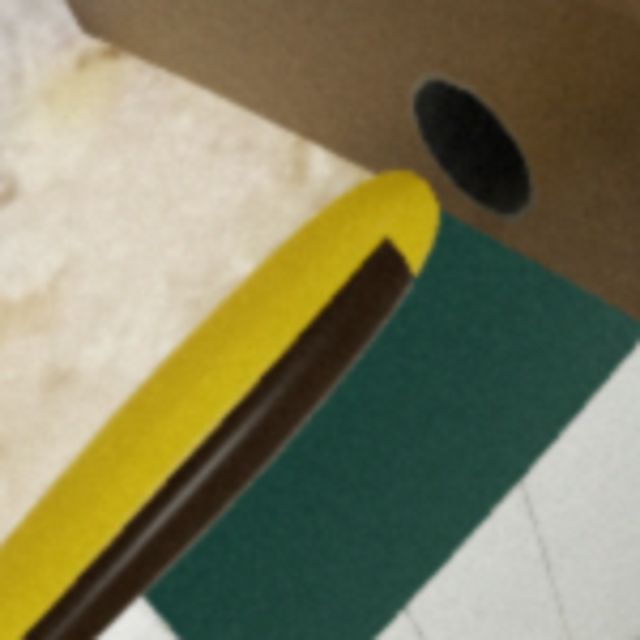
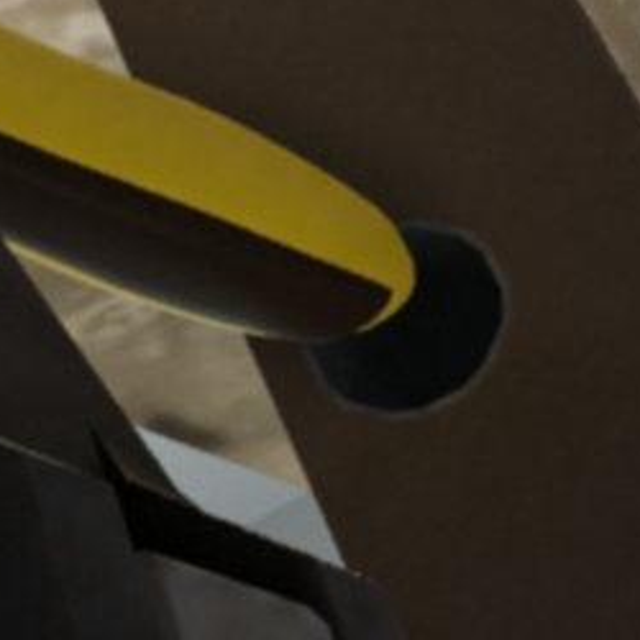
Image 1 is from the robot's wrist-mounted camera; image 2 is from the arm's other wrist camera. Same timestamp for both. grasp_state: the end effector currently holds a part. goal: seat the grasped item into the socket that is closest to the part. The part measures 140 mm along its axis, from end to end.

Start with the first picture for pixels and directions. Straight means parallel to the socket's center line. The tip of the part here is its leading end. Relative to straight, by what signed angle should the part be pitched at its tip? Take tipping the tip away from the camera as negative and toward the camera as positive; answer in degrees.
-6°
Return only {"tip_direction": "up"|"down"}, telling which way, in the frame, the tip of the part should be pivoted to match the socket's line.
{"tip_direction": "down"}
